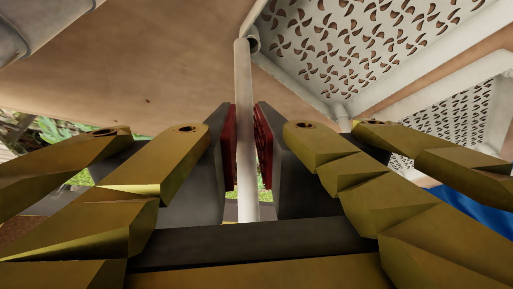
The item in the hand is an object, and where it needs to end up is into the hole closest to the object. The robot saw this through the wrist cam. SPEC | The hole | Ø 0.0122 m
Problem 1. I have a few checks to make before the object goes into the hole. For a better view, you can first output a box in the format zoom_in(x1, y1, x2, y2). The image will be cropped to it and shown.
zoom_in(180, 0, 280, 100)
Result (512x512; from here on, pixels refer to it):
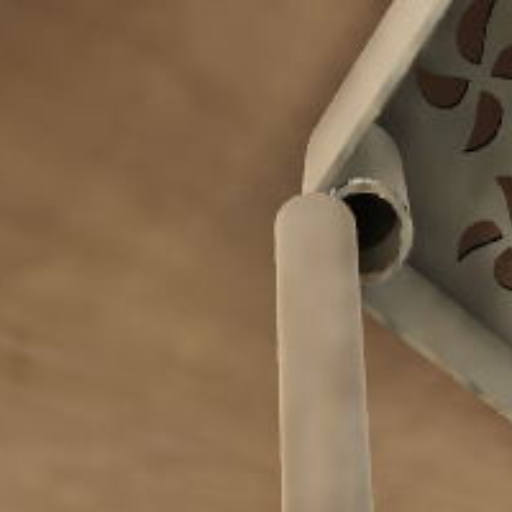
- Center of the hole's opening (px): [362, 235]

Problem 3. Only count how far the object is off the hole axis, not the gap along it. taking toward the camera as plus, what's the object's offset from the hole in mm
+4.9 mm

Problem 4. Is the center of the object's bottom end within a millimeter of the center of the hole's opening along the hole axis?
No

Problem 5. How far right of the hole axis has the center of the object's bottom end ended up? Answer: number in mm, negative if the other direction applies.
-7.2

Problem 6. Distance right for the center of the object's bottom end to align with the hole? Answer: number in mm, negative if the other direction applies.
7.2
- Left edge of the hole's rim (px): [324, 237]
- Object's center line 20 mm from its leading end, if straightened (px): [317, 293]
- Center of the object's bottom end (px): [315, 226]
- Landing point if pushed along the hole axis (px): [315, 204]
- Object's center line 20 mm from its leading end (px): [320, 336]

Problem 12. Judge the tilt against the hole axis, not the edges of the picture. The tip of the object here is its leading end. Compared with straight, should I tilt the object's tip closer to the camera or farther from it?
Farther from the camera.

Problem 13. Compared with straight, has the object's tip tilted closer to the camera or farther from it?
Closer to the camera.
